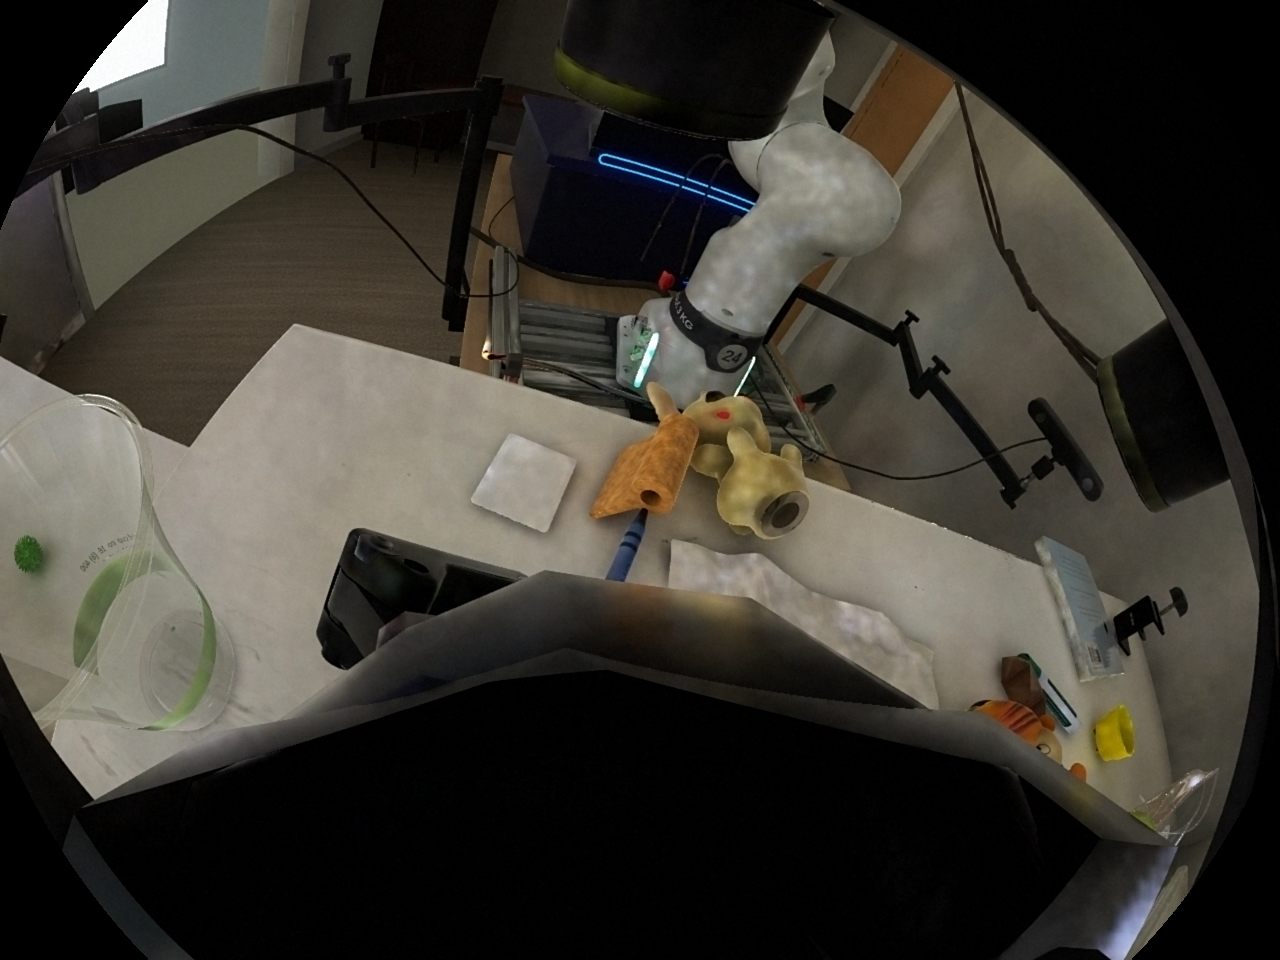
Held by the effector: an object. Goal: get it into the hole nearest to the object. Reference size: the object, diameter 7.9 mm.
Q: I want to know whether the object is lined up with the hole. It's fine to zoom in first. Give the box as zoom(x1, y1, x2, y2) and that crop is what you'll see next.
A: zoom(590, 450, 700, 560)
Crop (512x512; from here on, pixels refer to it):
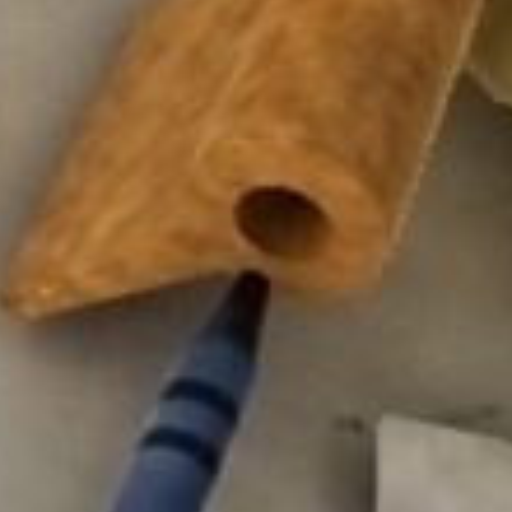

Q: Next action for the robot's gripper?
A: Shift the object 6.7 mm towards the camera. Then push it straight in.

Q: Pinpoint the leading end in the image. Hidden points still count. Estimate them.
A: (255, 279)

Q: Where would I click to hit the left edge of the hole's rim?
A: (235, 204)

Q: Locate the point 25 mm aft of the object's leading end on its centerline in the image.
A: (173, 470)

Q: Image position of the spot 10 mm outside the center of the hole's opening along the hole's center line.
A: (253, 297)

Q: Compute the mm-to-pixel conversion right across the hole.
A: 10.3

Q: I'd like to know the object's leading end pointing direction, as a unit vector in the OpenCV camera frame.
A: [0.31, -0.66, 0.68]

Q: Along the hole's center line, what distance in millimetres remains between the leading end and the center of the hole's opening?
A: 2.2 mm

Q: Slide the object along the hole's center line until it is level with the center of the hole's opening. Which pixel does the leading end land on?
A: (262, 263)

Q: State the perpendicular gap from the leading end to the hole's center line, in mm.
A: 6.7 mm
